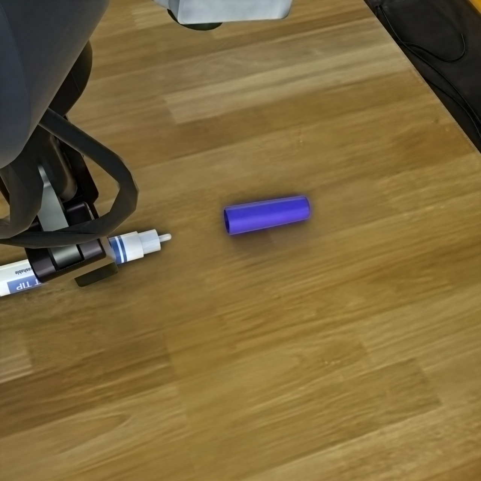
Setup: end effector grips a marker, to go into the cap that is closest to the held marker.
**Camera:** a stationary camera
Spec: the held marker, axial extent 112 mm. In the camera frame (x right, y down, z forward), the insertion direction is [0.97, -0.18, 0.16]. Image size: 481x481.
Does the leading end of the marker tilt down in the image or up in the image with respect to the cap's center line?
Up
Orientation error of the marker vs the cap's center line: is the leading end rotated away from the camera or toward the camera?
Away
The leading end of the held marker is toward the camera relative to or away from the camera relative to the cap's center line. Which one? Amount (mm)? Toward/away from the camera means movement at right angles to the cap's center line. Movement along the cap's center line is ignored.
Unclear from this view: somewhere between 10.0 mm toward and 5.0 mm away. A closer look or another angle would help.
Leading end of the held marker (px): (171, 235)
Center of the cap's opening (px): (226, 221)
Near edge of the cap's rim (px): (228, 220)
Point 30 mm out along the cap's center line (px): (171, 231)
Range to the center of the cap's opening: 39.9 cm
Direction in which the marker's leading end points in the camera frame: [0.93, -0.26, 0.26]
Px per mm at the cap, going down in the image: 1.9
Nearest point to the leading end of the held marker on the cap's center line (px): (170, 231)
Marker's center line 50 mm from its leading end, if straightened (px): (76, 253)
